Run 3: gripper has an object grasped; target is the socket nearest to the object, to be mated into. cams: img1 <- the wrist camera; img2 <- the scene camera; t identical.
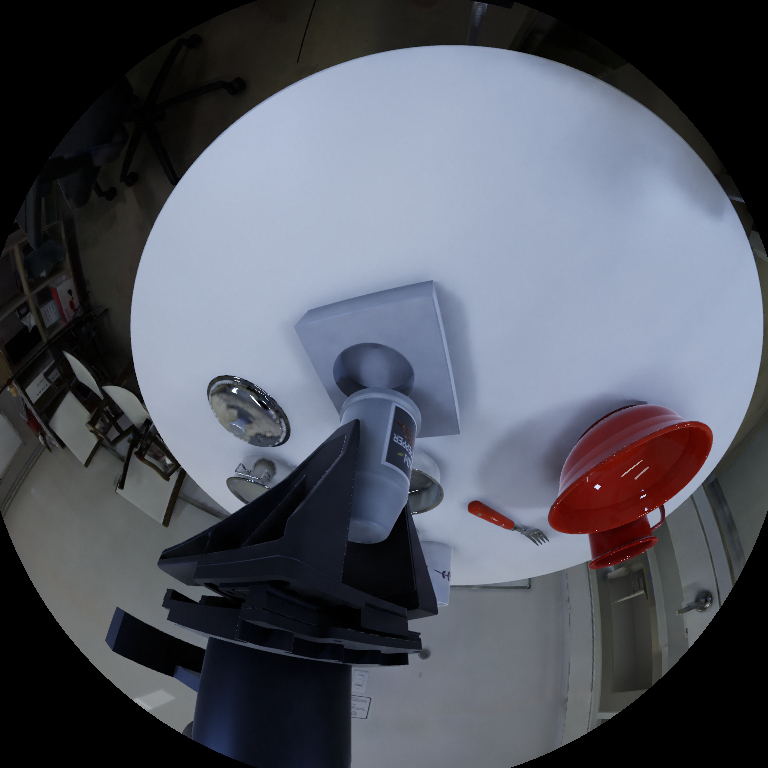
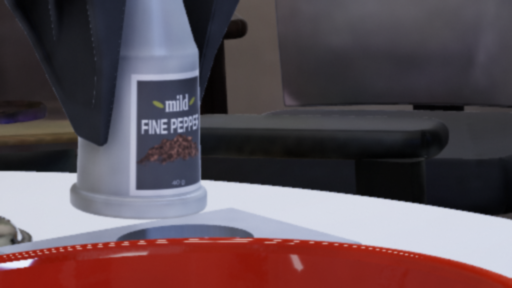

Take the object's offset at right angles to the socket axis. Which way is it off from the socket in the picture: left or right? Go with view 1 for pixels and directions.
Right
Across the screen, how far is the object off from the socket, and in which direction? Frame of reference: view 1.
11 mm to the right
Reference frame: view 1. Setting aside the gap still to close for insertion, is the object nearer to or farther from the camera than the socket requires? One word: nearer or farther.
farther
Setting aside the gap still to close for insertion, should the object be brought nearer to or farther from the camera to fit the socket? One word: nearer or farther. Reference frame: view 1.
nearer
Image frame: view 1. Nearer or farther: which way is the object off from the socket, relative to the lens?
Farther
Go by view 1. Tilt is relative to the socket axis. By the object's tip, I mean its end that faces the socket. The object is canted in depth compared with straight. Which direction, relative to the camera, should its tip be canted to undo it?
Toward the camera
